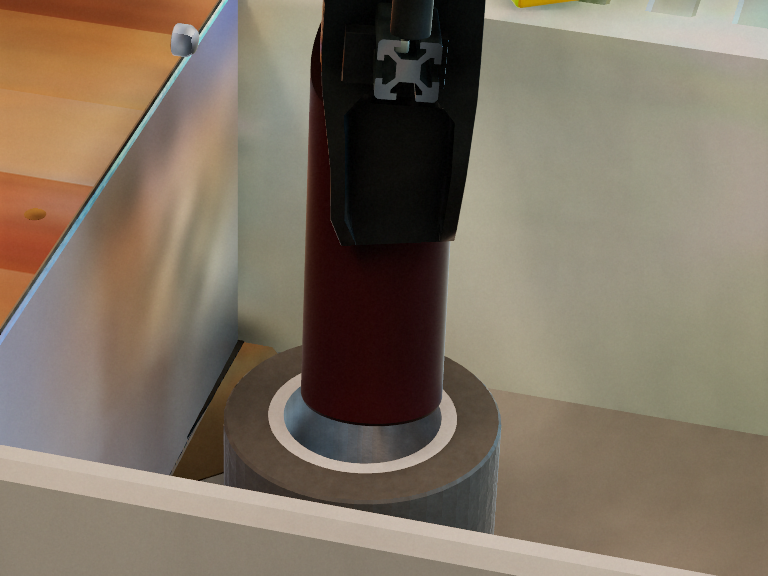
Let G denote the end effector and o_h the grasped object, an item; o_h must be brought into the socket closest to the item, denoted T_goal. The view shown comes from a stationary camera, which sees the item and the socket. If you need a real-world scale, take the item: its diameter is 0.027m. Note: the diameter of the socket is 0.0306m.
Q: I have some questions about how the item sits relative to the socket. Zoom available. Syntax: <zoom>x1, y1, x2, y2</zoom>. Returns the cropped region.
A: <zoom>190, 190, 570, 570</zoom>
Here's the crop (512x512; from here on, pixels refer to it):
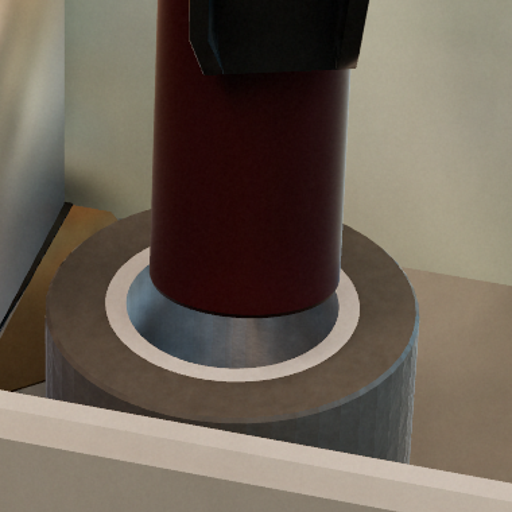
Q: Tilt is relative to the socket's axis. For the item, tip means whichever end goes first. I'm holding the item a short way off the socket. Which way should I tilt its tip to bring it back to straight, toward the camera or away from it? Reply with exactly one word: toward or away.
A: away
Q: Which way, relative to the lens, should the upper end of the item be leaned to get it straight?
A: Toward the lens
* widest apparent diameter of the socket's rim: 213 px
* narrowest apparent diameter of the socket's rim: 127 px
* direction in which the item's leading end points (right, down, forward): [-0.04, 0.92, 0.38]
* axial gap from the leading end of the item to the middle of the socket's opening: 6.9 mm
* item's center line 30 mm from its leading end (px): (252, 82)
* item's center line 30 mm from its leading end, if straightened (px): (250, 102)
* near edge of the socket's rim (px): (230, 368)
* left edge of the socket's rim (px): (126, 300)
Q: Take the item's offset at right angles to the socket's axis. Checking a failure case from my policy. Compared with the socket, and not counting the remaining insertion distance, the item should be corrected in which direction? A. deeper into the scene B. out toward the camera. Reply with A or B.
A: A
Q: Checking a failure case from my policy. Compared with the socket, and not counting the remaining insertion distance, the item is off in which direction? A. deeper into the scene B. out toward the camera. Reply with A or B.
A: B
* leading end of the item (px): (244, 279)
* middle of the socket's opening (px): (232, 303)
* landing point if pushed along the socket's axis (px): (243, 318)
